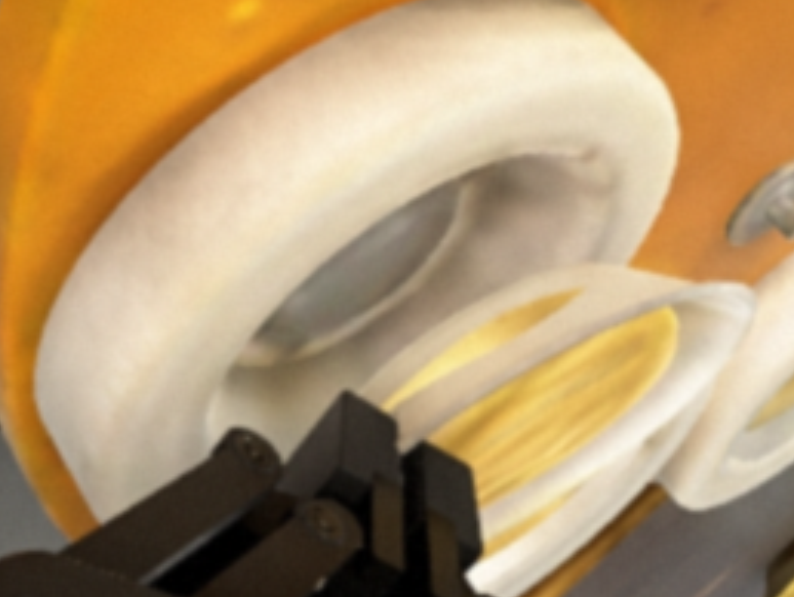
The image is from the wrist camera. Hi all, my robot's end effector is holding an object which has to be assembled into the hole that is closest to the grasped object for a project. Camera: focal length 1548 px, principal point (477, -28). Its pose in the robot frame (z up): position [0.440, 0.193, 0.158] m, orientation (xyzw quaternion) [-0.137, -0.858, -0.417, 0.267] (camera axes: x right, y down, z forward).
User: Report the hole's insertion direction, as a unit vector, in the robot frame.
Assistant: [0.00, 0.00, -1.00]
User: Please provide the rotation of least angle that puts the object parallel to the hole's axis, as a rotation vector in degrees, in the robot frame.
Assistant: [4, -5, 0]
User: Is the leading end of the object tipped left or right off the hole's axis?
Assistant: Right
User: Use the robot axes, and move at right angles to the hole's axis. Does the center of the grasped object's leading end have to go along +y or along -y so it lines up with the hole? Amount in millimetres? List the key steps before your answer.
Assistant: Move right ≈ -4.4 mm, along [-0.97, -0.23, 0.00]
Move farther from the camera ≈ 5.1 mm, along [-0.23, 0.97, 0.00]
y: -4.4 × -0.23 + 5.1 × 0.97 = 6.0 mm
=> 6.0 mm +y
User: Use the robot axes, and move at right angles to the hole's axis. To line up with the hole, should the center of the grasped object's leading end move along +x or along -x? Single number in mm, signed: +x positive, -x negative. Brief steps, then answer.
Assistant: Move right ≈ -4.4 mm, along [-0.97, -0.23, 0.00]
Move farther from the camera ≈ 5.1 mm, along [-0.23, 0.97, 0.00]
x: -4.4 × -0.97 + 5.1 × -0.23 = 3.1 mm
=> 3.1
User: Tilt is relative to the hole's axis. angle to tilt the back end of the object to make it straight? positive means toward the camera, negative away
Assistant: +3°
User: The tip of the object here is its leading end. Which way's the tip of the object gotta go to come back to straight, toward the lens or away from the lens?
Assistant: Away
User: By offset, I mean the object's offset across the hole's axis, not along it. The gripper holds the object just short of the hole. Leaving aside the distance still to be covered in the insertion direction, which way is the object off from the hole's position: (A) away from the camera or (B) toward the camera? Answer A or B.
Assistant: B
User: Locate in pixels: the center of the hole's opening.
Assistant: (414, 323)
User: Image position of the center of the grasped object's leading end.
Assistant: (479, 360)
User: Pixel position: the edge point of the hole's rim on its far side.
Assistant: (463, 386)
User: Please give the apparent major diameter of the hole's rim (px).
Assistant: 475
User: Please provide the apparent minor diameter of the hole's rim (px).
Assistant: 181
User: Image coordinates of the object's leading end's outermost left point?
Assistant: (330, 454)
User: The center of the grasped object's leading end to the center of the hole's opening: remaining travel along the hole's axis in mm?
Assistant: 12.6 mm
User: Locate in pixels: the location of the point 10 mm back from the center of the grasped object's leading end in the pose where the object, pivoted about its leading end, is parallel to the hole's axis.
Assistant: (520, 415)
